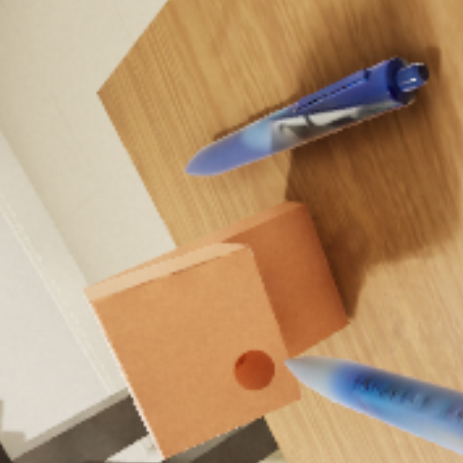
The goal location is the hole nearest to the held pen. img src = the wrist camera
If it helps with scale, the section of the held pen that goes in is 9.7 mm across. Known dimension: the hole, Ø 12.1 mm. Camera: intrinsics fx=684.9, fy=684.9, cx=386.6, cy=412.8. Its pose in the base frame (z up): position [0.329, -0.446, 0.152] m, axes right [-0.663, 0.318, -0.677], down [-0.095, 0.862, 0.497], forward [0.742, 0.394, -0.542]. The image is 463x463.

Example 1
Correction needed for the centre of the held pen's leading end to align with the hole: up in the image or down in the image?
Down
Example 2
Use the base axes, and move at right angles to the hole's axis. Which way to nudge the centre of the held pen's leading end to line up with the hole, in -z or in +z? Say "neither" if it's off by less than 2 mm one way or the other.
+z
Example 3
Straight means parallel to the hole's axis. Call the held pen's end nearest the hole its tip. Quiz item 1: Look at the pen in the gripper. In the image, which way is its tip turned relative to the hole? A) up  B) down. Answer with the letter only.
B
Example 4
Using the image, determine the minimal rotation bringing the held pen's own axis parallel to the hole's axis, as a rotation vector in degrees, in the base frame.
[0, 6, 0]
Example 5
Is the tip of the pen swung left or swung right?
It's swung left.
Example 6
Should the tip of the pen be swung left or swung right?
It should be swung right.
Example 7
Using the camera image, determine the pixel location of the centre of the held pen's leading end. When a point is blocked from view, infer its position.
(288, 362)
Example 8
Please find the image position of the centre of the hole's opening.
(254, 370)
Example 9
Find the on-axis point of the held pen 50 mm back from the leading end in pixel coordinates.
(390, 397)
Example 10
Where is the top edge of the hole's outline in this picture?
(253, 349)
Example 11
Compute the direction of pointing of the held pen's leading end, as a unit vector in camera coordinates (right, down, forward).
[-0.51, -0.20, 0.83]
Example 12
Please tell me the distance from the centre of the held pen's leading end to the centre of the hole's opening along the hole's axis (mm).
29.0 mm
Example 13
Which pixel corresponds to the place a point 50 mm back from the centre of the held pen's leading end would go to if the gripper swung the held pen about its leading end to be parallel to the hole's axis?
(369, 408)
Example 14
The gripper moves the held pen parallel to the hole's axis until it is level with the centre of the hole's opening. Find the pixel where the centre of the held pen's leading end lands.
(257, 345)
